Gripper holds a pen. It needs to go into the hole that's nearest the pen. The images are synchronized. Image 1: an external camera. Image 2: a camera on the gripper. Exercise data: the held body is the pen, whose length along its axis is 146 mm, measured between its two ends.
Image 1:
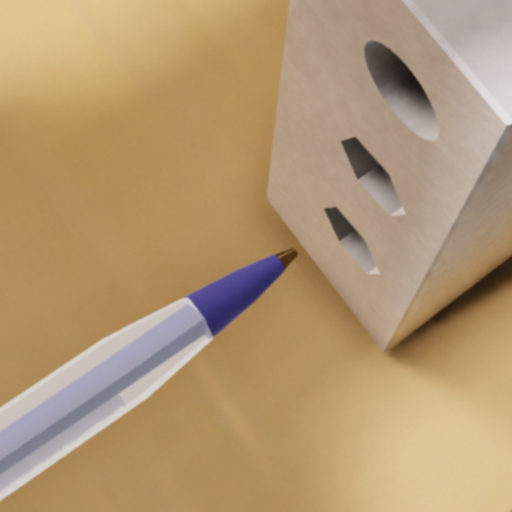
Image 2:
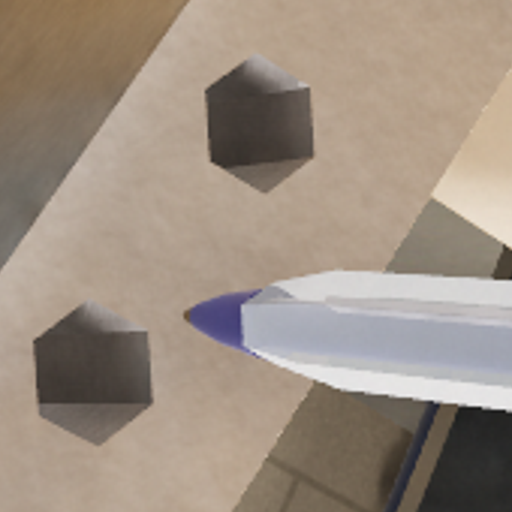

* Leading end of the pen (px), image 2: (187,315)
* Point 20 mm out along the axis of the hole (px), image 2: (227,370)
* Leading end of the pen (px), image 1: (296,250)

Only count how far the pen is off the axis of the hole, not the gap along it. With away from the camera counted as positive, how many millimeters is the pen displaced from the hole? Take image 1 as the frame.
4.5 mm
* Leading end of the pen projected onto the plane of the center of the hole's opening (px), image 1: (372,195)
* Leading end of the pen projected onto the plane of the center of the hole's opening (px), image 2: (118,318)

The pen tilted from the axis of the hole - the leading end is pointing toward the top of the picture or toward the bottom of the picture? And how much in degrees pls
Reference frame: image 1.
Down, 1°
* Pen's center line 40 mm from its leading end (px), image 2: (483,344)
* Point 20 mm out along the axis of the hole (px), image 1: (222,284)

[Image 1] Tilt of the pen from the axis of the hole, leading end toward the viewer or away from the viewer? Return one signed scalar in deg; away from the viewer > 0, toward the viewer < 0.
4

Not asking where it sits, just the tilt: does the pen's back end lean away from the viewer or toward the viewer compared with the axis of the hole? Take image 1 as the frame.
Toward
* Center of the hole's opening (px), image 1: (372,177)
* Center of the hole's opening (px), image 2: (94,372)
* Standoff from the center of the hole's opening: 10.6 mm
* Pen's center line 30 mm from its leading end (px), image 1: (57,413)

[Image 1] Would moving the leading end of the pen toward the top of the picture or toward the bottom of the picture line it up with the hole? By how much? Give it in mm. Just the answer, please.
Up, 1.7 mm

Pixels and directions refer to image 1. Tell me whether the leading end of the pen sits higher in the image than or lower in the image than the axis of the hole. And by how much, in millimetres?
Lower, 1.7 mm

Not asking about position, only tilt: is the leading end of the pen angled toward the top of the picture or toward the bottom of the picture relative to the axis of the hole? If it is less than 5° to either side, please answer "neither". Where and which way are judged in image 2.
neither

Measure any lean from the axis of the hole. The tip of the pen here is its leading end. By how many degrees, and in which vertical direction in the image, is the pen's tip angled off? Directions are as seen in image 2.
4° up
